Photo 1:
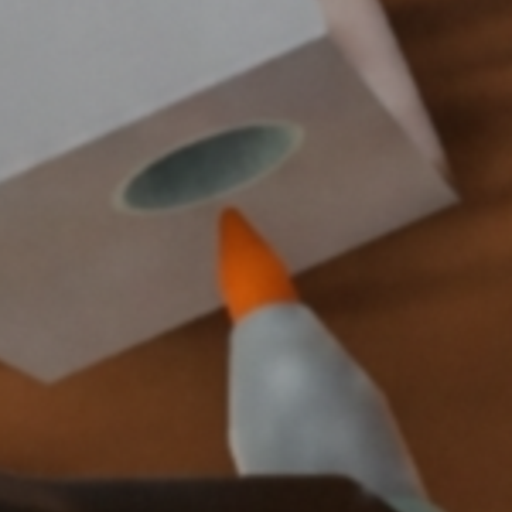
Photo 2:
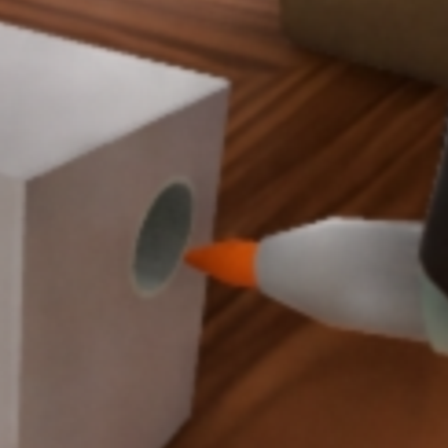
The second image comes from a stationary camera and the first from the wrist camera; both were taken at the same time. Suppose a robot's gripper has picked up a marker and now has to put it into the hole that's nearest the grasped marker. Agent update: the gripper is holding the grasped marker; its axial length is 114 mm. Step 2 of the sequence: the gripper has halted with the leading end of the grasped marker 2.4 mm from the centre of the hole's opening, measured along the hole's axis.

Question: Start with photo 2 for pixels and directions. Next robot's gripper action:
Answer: Tilt the marker's rear end 13° toward the bottom of the picture and 7° away from the viewer, pivoting on its leading end. Shift the marker 1.3 mm toward the top of the picture and 0.7 mm toward the viewer. Then slide it straight in.
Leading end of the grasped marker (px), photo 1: [226, 206]
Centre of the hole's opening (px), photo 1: [208, 168]
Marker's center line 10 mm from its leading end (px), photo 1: [273, 335]
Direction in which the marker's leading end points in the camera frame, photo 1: [-0.30, -0.72, 0.62]
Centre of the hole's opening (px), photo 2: [165, 236]
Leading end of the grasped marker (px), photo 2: [182, 257]
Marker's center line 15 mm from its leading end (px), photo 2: [319, 270]
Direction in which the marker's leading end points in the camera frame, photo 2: [-0.88, 0.00, 0.48]
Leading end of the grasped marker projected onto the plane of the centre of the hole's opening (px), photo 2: [163, 249]
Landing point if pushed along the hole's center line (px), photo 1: [213, 173]
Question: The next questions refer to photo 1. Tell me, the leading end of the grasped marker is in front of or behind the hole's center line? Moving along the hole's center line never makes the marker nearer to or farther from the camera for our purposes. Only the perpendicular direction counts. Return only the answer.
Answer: Behind
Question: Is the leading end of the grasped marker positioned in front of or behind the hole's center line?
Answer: Behind
